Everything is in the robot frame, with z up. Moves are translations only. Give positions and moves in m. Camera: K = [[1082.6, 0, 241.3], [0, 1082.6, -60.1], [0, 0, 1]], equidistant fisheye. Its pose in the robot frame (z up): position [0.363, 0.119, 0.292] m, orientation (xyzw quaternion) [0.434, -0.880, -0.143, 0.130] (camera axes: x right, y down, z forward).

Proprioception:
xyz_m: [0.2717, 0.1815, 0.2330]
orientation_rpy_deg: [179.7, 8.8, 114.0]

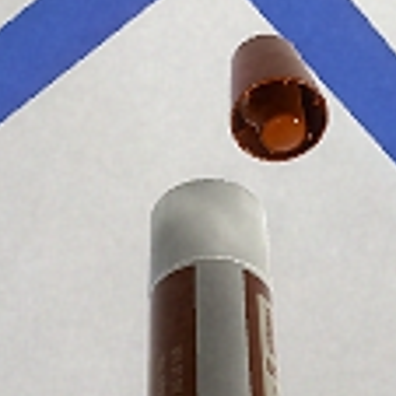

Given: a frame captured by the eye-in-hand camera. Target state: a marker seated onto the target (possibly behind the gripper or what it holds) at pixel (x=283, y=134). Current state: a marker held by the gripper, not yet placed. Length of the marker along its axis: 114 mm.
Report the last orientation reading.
[179.7, 8.8, 114.0]
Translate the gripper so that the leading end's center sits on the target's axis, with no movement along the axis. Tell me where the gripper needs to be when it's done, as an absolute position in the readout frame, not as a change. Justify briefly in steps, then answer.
Now at [0.2717, 0.1815, 0.2330]
Move by [-0.0161, -0.0090, 0.0000]
x: 0.2717 - 0.0161 = 0.2556
y: 0.1815 - 0.0090 = 0.1725
z: 0.2330 + 0.0000 = 0.2330
=> [0.2556, 0.1725, 0.2330]
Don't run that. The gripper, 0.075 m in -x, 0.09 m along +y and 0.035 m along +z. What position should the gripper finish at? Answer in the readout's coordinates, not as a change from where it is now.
[0.1967, 0.2715, 0.2680]
